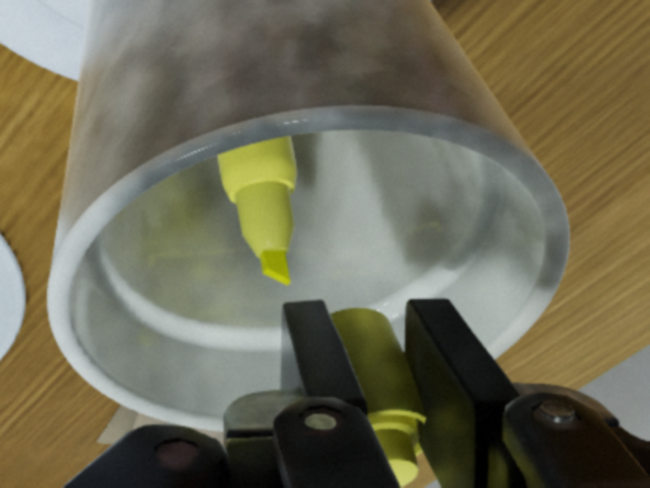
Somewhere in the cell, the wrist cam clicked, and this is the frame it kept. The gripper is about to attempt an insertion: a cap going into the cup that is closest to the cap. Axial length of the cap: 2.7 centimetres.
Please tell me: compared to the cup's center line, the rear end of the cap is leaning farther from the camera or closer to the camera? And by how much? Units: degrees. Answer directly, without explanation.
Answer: 1 degree closer
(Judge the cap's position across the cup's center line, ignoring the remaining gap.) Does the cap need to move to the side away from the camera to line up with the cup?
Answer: No
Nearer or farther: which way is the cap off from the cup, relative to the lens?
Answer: Farther
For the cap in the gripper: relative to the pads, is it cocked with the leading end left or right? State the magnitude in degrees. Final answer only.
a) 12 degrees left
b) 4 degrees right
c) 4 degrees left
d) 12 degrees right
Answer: c
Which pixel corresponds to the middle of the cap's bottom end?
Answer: [348, 334]
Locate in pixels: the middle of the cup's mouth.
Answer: [308, 303]
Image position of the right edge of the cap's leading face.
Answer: [391, 324]
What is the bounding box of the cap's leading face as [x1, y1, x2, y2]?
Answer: [305, 306, 391, 359]
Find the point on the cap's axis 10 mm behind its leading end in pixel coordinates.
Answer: [361, 382]
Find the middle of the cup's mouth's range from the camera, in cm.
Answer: 17.4 cm
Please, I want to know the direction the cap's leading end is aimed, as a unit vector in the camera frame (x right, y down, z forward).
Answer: [-0.09, -0.66, 0.75]
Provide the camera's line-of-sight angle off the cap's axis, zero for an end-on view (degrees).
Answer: 55
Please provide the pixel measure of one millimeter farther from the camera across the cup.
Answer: 3.4
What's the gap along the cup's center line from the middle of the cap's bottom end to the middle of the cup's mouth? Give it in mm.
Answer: 2 mm
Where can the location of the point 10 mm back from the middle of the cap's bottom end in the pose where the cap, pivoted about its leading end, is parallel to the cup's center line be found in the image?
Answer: [360, 383]
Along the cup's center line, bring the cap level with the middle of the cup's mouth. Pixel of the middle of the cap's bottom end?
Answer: [345, 323]
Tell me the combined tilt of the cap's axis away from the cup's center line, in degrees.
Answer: 2
